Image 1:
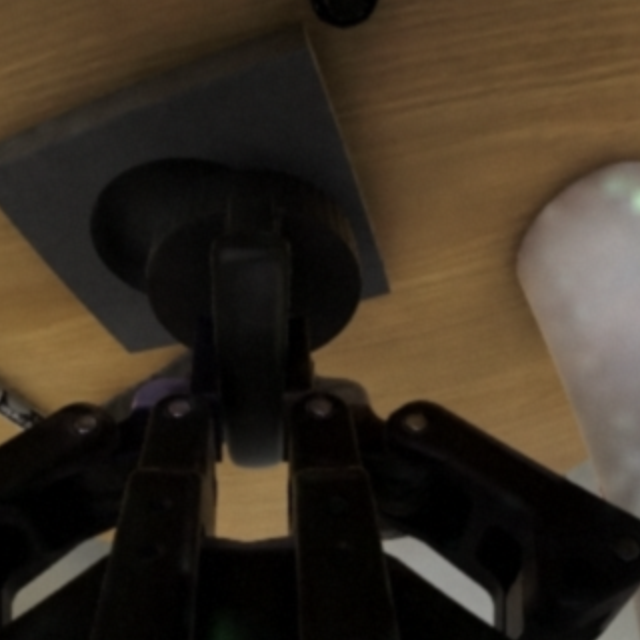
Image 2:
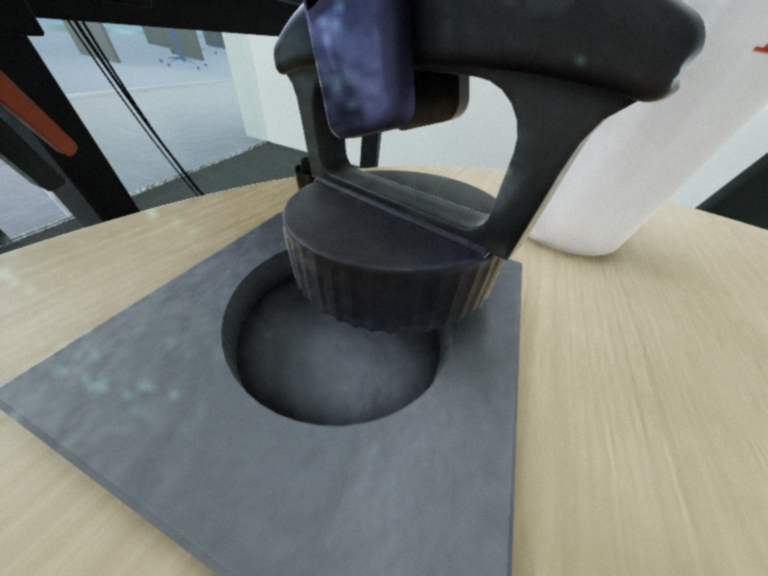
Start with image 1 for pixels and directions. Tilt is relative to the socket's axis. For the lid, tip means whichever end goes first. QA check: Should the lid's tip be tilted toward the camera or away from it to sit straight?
The tip should be tilted 7.6° toward the camera.

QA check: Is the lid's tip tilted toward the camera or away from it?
The tip is tilted 7.6° away from the camera.

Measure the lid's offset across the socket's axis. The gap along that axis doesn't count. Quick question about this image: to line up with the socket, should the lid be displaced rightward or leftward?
It should be displaced leftward.

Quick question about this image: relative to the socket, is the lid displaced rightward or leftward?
It's displaced rightward.

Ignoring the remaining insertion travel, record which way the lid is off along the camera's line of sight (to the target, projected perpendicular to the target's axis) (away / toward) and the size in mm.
Toward, 2.9 mm

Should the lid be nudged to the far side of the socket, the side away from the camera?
Yes
